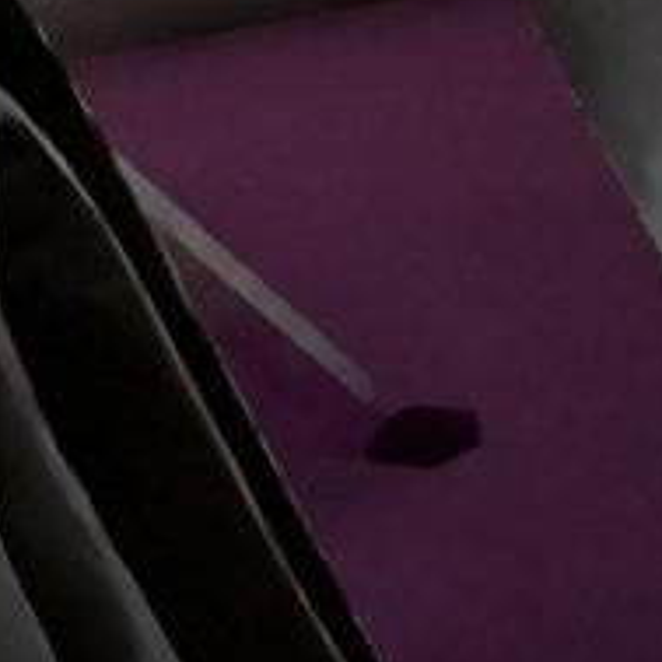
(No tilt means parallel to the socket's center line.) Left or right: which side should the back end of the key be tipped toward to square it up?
Right

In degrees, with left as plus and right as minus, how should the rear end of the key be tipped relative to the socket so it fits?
-17°

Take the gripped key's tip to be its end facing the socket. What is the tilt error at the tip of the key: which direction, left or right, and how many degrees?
Right, 17°

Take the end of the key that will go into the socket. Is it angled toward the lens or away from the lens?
Away from the lens

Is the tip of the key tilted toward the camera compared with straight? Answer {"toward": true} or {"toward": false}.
{"toward": false}

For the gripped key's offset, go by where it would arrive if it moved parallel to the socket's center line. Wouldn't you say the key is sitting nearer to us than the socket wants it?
Yes

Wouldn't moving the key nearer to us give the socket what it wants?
No

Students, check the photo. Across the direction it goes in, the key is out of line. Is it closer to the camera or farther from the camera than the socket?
Closer

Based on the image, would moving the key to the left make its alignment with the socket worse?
Yes
